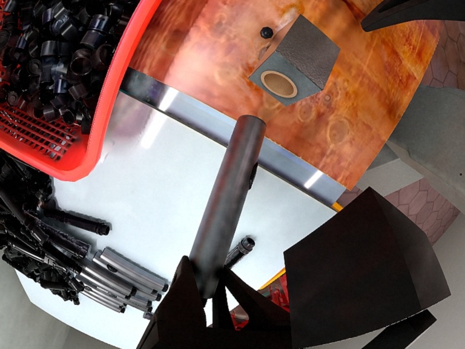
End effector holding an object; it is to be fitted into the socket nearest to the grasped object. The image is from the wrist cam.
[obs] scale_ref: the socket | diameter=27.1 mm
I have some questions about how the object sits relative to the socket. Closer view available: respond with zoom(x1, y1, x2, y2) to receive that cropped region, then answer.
zoom(120, 30, 360, 270)
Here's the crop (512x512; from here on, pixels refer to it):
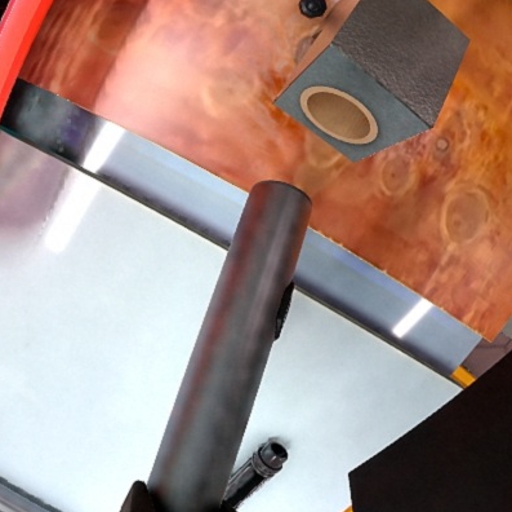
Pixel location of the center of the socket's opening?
[338, 116]
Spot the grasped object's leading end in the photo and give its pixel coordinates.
[281, 199]
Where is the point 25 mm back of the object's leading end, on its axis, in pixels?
[263, 253]
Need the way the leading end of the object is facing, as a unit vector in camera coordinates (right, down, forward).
[0.31, -0.91, 0.28]
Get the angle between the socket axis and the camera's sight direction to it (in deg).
57.7
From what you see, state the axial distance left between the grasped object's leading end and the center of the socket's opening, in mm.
36.5
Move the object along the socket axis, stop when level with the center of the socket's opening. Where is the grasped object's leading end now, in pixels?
[322, 130]
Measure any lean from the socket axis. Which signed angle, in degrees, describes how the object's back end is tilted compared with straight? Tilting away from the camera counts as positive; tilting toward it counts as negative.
-12.3°
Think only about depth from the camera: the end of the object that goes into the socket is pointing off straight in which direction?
Away from the camera
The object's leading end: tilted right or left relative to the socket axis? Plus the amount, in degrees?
10.4° left
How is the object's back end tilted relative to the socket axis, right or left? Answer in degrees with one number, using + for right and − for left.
+10.4
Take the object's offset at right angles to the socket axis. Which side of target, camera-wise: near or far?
Far.
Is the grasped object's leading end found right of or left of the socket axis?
Left
